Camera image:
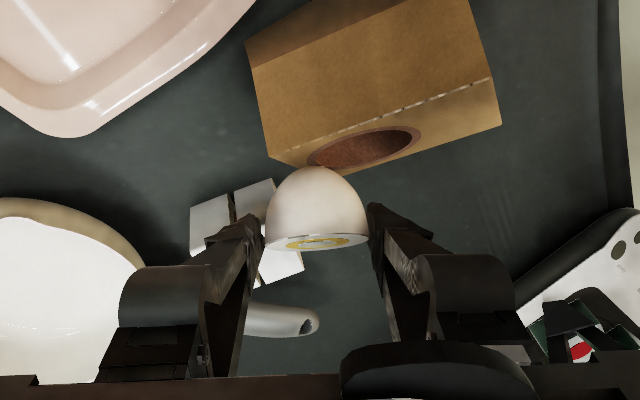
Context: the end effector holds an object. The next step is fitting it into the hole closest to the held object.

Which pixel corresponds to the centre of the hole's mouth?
(363, 150)
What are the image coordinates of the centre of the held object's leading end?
(311, 167)
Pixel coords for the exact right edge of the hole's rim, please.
(412, 138)
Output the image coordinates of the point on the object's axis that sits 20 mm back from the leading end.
(315, 218)
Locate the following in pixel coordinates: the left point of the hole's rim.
(315, 161)
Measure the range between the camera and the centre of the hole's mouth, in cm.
19.1 cm
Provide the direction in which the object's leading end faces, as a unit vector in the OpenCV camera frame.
[-0.08, -0.97, 0.23]
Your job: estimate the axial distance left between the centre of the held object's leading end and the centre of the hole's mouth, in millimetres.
3
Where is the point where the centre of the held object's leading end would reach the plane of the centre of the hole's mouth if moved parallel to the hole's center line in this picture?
(309, 161)
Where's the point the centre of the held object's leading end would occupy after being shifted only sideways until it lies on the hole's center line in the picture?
(365, 156)
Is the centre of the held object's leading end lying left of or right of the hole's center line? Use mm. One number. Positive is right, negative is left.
-21
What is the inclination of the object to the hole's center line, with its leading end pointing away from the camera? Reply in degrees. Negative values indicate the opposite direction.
+2
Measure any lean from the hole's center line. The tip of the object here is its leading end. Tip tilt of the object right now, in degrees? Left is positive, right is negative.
-7°
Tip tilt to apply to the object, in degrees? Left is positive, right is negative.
+7°
